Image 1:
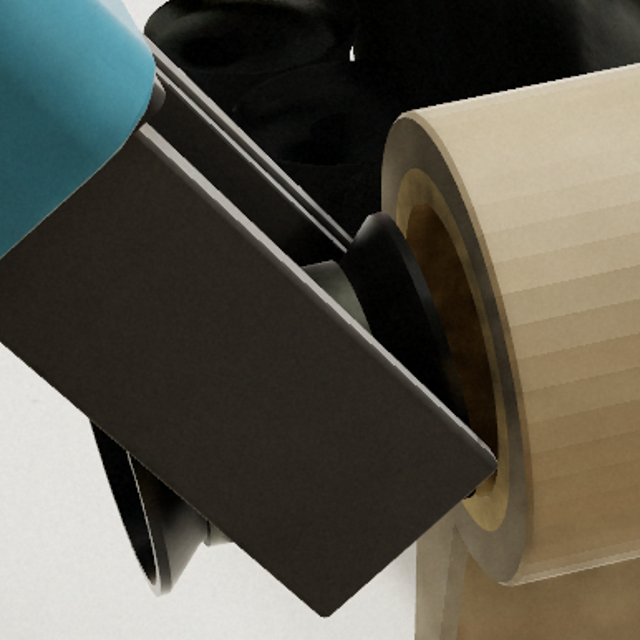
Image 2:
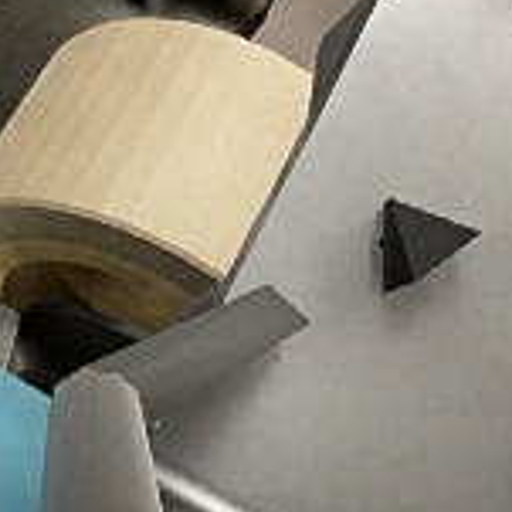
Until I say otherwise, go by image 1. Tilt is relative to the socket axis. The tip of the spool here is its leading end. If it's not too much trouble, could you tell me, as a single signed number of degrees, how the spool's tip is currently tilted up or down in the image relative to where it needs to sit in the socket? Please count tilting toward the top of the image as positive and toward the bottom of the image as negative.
+5°

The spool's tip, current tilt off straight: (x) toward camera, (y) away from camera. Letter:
x

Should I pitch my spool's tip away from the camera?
Yes.

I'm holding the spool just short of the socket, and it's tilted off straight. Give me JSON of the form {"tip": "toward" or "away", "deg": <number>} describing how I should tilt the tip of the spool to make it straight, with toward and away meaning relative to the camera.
{"tip": "away", "deg": 3}

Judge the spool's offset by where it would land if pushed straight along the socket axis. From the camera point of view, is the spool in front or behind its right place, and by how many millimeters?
In front, 3.6 mm
